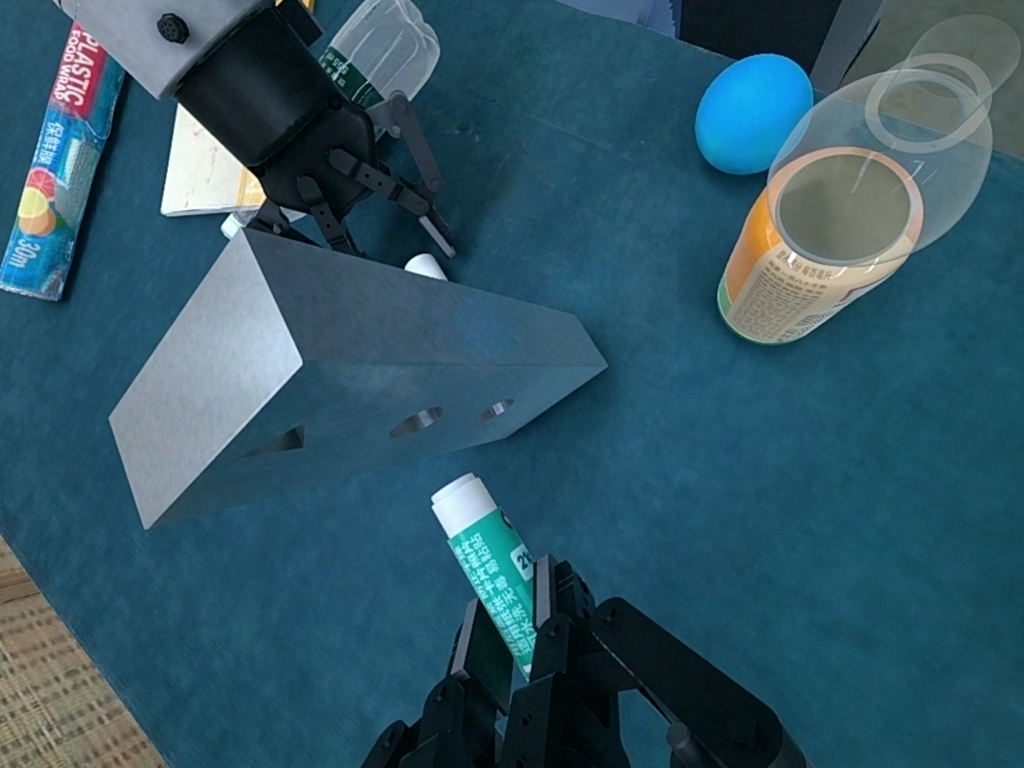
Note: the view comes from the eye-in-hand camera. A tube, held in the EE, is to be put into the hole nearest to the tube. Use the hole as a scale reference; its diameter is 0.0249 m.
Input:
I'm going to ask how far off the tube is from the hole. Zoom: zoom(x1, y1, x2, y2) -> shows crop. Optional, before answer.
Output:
zoom(270, 330, 670, 730)
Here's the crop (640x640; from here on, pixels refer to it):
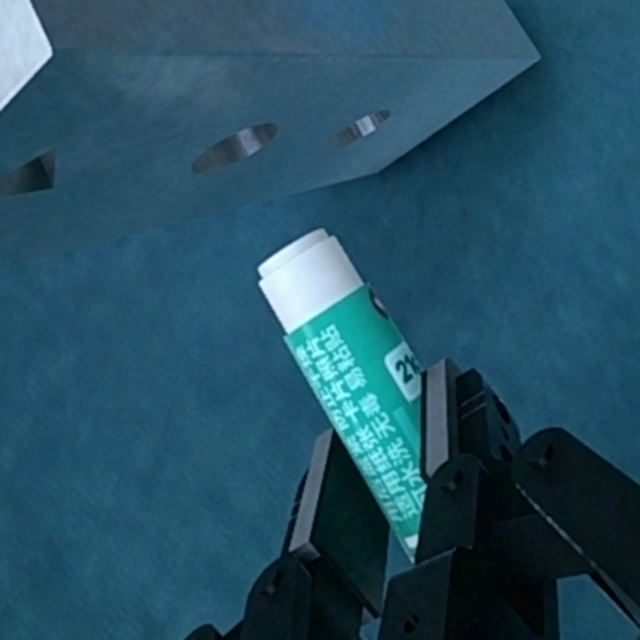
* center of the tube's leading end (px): (291, 248)
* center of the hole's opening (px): (236, 148)
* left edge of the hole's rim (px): (191, 170)
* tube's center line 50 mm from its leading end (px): (400, 433)
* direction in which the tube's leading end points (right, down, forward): [-0.54, -0.82, 0.21]
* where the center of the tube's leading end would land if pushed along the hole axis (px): (237, 145)
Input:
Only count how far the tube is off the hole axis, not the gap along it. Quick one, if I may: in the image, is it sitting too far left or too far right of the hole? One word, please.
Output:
right
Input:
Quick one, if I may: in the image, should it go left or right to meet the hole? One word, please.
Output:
left
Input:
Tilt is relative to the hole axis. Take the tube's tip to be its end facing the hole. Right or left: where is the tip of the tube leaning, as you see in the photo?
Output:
left
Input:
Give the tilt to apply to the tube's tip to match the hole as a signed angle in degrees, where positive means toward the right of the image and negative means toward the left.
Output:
+3°
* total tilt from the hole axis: 4°
